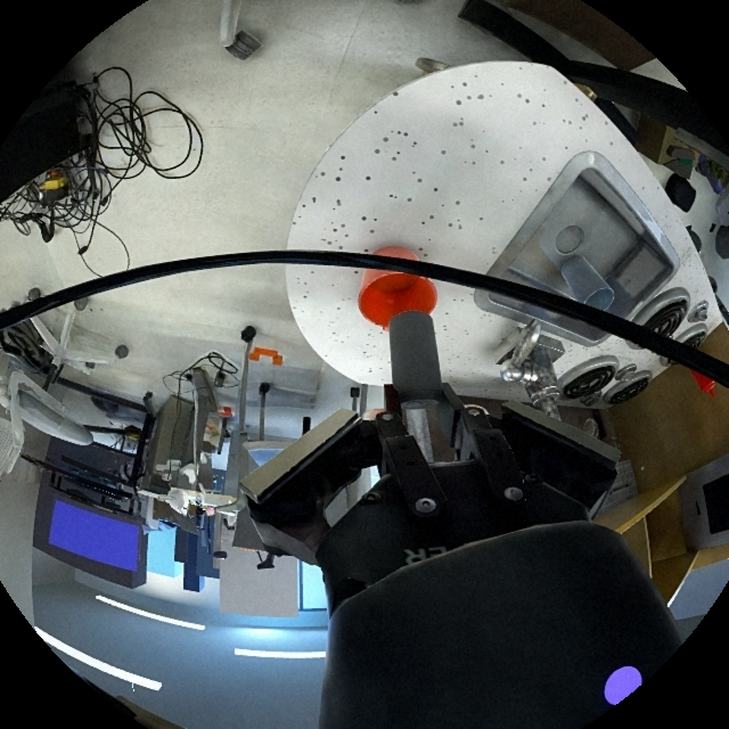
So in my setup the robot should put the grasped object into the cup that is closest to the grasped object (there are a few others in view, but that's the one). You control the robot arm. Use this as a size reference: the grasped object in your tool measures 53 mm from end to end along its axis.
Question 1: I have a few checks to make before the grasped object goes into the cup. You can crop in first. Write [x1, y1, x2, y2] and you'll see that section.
[270, 170, 530, 430]
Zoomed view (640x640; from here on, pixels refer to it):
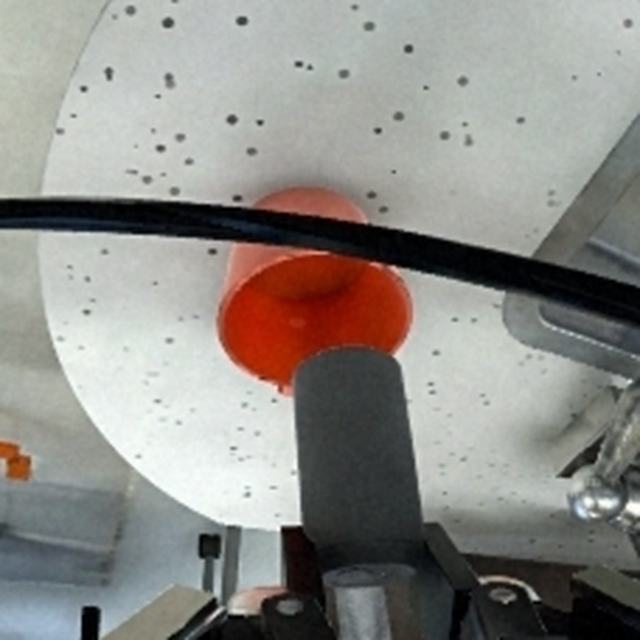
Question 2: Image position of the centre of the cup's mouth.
(316, 326)
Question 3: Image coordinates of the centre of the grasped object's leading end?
(346, 370)
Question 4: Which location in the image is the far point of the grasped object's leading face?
(349, 396)
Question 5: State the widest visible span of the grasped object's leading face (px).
108 px
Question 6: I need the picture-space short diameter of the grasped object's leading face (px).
54 px
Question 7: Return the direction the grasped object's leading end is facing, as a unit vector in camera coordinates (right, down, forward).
[-0.03, -0.92, 0.38]
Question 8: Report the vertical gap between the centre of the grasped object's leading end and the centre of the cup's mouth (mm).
28.9 mm
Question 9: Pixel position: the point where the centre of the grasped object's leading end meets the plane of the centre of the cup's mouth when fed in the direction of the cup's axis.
(332, 294)
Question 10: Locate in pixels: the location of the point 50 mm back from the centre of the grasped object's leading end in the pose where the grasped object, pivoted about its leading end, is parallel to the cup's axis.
(374, 547)
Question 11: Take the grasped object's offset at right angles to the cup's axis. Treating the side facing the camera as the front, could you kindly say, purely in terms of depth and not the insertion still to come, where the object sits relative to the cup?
In front of it
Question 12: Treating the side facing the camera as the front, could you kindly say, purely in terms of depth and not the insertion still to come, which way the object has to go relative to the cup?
Toward the back
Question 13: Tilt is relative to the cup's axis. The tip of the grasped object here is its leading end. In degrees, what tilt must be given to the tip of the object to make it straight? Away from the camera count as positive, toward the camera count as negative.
+10.4°
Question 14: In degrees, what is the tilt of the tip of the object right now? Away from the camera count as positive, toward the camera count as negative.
-10.4°
